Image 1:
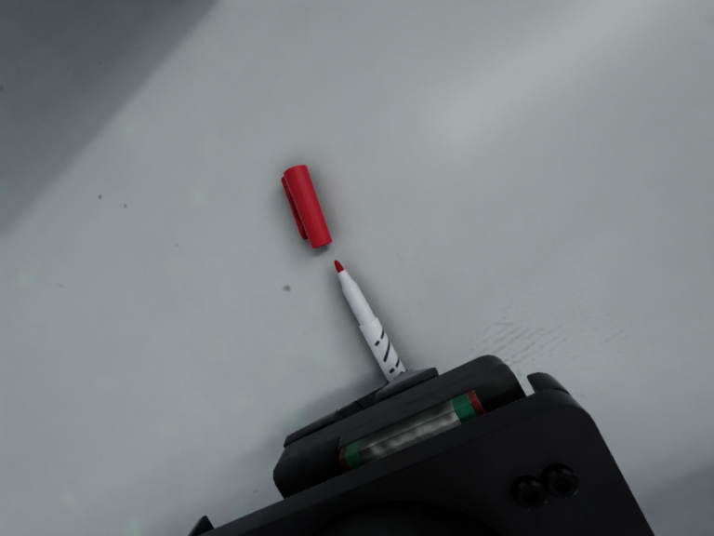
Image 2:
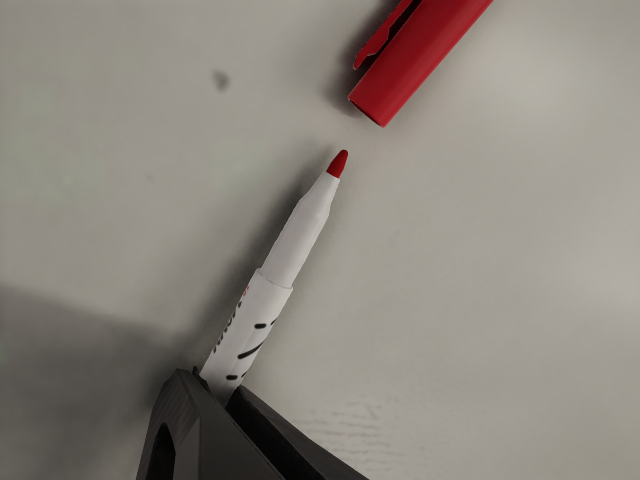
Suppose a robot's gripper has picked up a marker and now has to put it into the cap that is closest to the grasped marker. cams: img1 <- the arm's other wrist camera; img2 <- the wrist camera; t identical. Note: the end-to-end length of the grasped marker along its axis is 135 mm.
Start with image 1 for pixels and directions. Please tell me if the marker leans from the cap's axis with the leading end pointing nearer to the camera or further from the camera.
further
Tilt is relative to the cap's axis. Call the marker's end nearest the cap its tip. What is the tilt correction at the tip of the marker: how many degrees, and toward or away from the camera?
7° toward the camera
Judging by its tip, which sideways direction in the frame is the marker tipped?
Left
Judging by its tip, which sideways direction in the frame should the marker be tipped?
Right
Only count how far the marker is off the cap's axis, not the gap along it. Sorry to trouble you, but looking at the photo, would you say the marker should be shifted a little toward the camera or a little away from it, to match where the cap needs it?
toward
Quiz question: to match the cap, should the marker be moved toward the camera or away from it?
Toward it
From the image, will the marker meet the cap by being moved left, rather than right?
Yes
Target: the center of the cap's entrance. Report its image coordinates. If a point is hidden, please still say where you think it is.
[322, 245]
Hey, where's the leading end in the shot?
[335, 260]
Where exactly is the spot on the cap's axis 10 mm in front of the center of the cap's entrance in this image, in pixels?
[329, 264]
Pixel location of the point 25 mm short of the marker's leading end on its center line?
[358, 303]
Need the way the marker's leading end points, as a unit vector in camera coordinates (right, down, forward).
[-0.47, -0.88, 0.05]
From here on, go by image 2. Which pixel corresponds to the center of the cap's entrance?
[365, 113]
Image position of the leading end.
[346, 149]
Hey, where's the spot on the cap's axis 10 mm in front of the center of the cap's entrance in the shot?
[336, 147]
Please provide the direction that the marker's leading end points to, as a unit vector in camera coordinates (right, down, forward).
[0.48, -0.86, -0.16]
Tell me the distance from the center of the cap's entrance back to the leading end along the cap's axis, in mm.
9.0 mm
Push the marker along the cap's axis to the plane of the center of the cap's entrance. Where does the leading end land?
[371, 119]
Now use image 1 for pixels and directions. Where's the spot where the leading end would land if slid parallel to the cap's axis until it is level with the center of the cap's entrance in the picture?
[329, 243]
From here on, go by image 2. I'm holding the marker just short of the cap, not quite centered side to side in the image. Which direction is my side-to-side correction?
Leftward.
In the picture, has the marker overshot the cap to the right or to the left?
It has overshot to the right.
